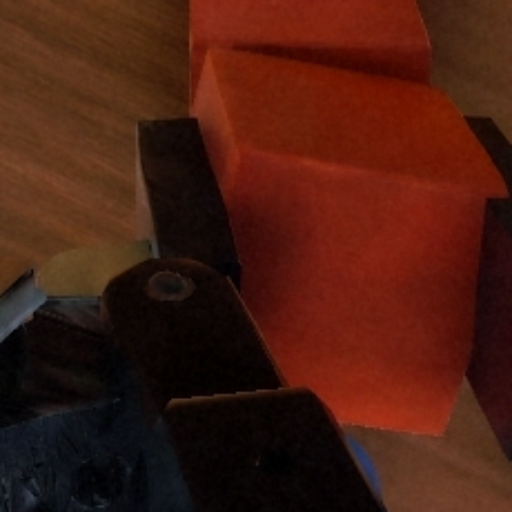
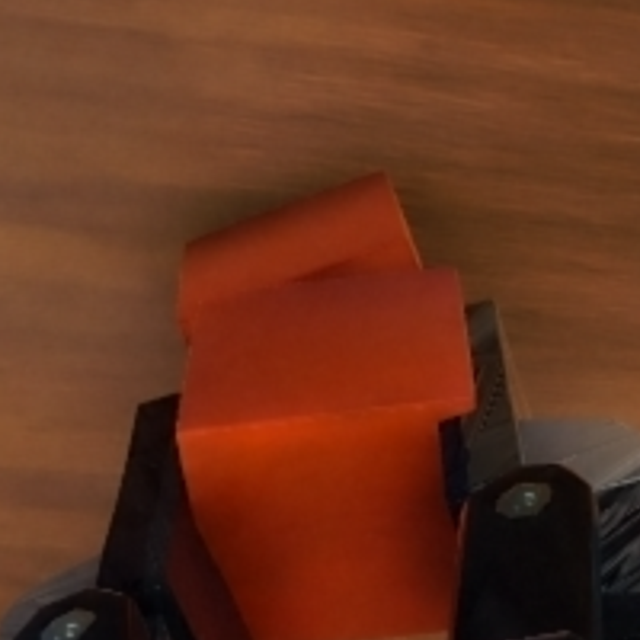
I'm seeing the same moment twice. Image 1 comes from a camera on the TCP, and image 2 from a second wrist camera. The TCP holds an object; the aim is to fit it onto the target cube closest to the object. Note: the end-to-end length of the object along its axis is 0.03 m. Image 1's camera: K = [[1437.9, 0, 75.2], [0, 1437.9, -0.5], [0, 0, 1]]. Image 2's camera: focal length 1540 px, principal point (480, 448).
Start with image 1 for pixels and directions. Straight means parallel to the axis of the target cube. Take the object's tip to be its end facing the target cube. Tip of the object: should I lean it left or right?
Right.
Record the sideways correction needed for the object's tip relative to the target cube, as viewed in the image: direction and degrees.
Right, 7°
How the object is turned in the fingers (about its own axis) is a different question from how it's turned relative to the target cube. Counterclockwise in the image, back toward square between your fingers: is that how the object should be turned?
Yes
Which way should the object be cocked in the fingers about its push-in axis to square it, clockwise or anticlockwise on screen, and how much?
anticlockwise, 11°
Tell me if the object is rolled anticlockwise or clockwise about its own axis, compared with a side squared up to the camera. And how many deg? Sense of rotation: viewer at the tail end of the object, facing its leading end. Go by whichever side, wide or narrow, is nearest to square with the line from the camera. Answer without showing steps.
34° clockwise
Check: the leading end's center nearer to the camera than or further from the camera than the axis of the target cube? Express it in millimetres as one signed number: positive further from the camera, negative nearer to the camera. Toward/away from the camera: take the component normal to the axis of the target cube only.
+0.8
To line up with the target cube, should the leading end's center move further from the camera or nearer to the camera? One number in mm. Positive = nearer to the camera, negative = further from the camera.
+0.8
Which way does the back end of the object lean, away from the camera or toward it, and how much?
Toward the camera, 3 degrees.
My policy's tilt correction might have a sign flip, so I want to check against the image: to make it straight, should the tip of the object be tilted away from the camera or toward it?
The tip should be tilted toward the camera.
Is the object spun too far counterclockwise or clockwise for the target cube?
Clockwise
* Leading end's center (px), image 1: (297, 172)
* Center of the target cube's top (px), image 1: (306, 153)
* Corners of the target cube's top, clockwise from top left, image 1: (189, 42), (434, 45), (417, 260), (188, 254)
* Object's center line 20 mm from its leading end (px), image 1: (328, 250)
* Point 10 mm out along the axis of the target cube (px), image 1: (312, 194)
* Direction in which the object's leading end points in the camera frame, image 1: [-0.02, -0.31, 0.95]
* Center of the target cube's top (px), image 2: (336, 388)
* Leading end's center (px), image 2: (345, 387)
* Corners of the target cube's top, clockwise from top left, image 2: (172, 321), (409, 235), (488, 450), (268, 530)
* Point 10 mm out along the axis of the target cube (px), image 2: (342, 424)
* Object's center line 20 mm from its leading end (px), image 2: (345, 482)
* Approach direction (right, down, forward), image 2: [-0.15, -0.45, 0.88]
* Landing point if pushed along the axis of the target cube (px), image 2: (343, 377)
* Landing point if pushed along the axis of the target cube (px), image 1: (295, 161)
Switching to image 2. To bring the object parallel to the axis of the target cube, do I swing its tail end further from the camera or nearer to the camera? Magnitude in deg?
5° nearer
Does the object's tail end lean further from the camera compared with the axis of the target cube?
Yes
